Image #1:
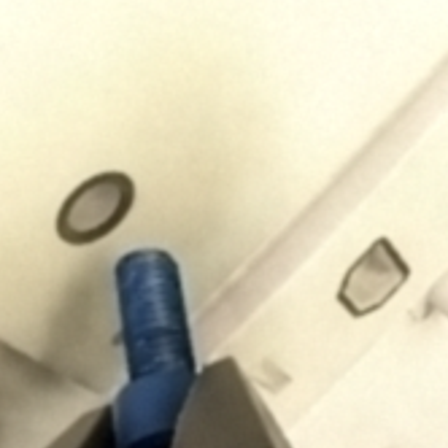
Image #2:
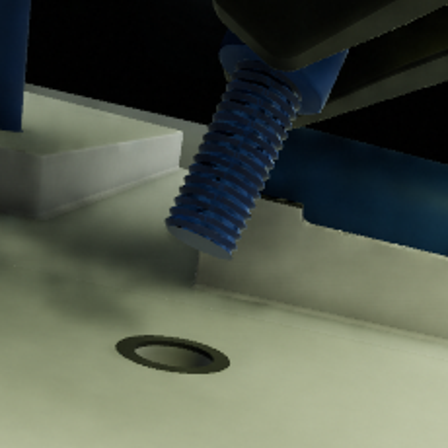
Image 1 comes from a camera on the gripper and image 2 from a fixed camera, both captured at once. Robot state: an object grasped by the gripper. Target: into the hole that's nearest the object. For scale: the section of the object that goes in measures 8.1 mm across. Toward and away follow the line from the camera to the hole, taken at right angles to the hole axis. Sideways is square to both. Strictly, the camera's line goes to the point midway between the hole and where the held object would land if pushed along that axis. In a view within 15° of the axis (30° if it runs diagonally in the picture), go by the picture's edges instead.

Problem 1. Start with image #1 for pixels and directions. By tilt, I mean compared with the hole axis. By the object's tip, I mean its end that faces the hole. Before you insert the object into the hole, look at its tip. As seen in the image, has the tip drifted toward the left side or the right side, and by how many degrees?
The right side, 25 degrees
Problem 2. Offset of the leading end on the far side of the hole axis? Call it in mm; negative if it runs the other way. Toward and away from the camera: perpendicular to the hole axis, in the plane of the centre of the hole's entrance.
-0.7
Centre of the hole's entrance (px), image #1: x=96, y=208
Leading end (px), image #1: x=146, y=267
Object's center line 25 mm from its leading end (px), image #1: x=171, y=431
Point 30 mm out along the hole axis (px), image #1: x=228, y=352
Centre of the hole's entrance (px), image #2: x=174, y=353
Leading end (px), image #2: x=197, y=242
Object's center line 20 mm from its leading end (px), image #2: x=269, y=84
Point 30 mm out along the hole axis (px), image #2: x=213, y=80
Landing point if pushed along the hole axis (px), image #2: x=181, y=354
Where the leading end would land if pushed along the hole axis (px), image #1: x=92, y=208
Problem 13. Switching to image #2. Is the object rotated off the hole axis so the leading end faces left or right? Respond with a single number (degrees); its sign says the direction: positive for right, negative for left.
-15
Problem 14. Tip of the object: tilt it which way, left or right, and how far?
15° to the right
